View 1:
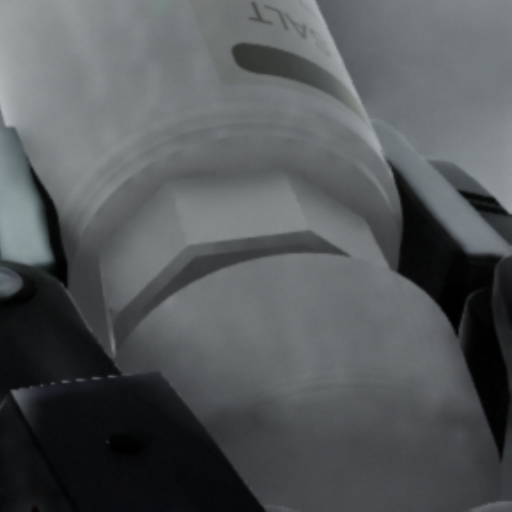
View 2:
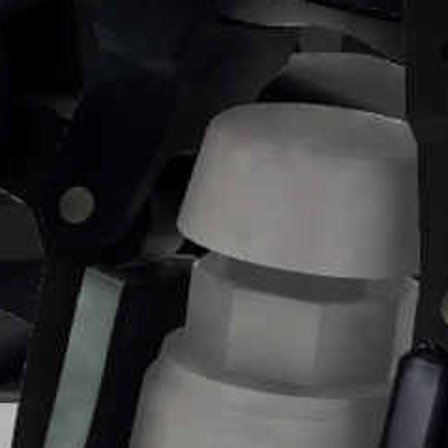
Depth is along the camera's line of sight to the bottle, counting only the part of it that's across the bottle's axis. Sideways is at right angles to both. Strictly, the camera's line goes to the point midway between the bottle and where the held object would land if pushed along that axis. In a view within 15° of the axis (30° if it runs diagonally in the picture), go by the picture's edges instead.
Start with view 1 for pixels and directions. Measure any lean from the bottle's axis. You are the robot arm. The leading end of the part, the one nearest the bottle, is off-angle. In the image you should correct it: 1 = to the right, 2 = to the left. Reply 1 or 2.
1
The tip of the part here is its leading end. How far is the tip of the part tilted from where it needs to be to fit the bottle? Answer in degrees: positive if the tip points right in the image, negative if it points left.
-2°
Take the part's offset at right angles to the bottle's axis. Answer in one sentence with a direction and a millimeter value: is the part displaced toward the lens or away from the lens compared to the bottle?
It is displaced 2.4 mm away from the lens.
